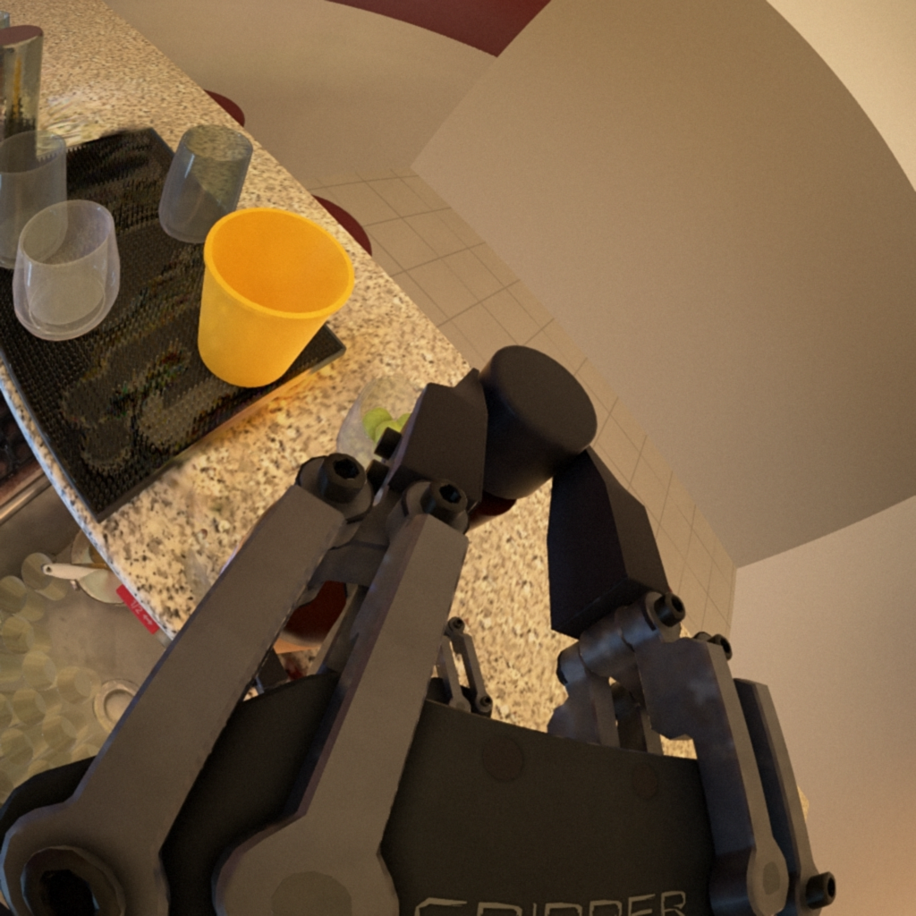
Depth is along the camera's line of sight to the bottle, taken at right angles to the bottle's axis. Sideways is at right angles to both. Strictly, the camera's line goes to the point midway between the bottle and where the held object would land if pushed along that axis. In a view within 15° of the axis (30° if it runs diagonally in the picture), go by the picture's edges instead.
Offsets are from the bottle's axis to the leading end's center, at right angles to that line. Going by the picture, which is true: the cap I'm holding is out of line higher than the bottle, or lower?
higher
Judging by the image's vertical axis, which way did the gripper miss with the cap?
Up
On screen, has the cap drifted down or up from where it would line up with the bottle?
Up
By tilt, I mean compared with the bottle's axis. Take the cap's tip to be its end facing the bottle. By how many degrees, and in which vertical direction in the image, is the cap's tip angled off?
10° down
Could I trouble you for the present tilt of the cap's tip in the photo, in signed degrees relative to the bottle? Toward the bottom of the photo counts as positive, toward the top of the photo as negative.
+10°
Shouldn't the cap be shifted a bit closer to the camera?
Yes
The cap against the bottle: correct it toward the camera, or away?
toward the camera
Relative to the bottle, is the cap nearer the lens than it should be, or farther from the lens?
Farther
